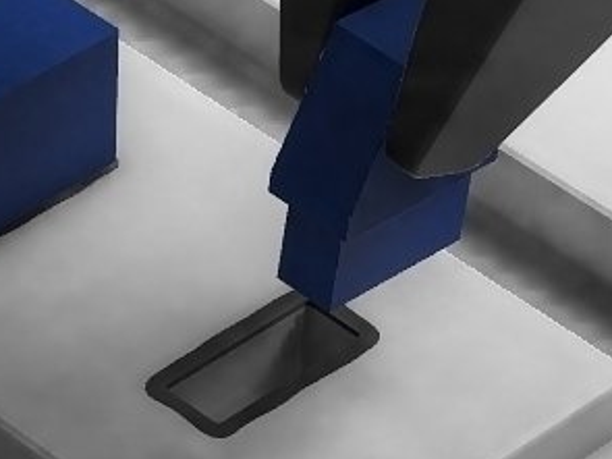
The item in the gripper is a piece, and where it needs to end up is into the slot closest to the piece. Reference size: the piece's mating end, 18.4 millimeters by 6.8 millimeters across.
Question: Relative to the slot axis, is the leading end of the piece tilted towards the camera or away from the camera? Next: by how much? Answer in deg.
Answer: towards, 2.1°
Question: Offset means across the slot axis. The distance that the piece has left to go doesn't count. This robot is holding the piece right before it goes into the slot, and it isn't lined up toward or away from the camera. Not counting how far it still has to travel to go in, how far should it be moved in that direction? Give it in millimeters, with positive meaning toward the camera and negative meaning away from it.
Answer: +2.7 mm
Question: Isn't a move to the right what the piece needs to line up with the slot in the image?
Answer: No
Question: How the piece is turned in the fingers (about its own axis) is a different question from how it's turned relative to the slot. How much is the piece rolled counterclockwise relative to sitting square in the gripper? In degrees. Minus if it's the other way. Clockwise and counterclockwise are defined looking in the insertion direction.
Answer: 1.1
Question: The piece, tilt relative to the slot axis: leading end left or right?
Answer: left
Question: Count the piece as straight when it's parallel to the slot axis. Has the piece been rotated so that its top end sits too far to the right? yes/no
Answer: yes
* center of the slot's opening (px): (263, 360)
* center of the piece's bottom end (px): (369, 258)
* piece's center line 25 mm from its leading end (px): (406, 40)
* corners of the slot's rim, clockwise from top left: (162, 386), (308, 297), (363, 335), (218, 425)
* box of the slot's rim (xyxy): [162, 297, 363, 425]
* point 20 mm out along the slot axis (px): (272, 195)
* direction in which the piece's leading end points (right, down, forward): [-0.15, 0.78, 0.60]
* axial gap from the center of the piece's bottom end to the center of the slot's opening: 11.0 mm
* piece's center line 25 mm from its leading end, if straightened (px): (382, 44)
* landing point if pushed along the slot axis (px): (363, 348)
